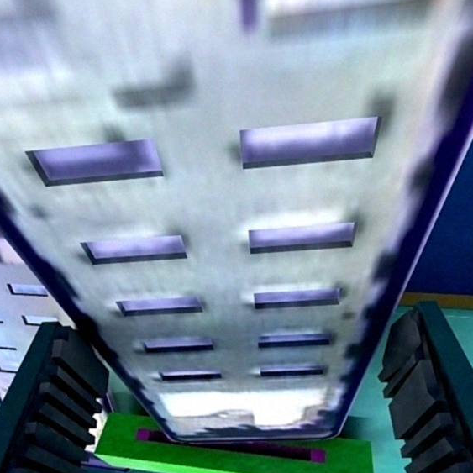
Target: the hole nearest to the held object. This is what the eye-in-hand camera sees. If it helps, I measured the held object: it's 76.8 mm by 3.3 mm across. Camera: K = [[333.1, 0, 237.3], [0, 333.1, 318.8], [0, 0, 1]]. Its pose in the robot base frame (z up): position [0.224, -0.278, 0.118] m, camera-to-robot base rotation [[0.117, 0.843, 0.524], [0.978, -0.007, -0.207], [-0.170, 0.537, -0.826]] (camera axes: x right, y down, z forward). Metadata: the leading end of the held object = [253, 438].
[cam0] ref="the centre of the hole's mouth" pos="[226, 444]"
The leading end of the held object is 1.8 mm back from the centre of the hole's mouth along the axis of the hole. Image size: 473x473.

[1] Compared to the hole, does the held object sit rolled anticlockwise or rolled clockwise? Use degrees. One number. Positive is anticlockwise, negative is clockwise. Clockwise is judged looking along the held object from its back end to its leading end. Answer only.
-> 8

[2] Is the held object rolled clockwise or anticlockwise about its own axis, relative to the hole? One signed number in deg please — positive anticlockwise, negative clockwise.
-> 8

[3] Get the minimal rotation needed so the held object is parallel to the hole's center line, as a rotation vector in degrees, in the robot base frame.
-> [0, 0, 0]

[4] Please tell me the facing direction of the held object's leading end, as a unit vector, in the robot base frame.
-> [0.93, -0.08, -0.35]

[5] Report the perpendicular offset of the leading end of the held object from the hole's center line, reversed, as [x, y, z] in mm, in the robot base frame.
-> [0.4, -12.4, 3.6]

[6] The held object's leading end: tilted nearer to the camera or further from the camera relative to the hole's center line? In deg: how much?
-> 0 deg

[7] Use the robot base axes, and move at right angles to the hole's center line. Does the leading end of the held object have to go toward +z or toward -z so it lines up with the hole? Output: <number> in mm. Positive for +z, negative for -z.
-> 3.6

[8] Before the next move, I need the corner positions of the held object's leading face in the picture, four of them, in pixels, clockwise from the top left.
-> [183, 436], [325, 433], [326, 440], [183, 443]

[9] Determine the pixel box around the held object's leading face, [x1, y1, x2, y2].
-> [183, 433, 326, 443]

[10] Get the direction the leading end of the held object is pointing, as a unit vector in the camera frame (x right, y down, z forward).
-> [0.09, 0.60, 0.79]

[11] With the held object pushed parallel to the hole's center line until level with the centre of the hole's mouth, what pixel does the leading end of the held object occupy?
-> [253, 439]
